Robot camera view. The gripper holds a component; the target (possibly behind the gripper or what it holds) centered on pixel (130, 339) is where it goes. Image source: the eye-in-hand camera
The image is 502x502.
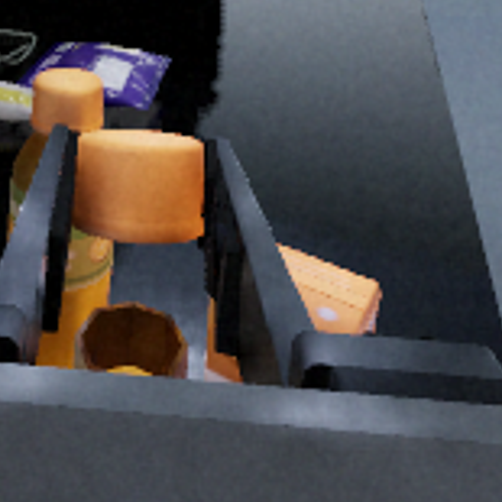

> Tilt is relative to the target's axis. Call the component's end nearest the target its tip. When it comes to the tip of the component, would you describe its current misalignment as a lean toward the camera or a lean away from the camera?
Toward
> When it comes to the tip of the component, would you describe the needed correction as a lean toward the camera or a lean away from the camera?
Away
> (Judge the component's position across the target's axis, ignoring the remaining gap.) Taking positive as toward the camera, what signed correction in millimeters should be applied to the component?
+6.8 mm
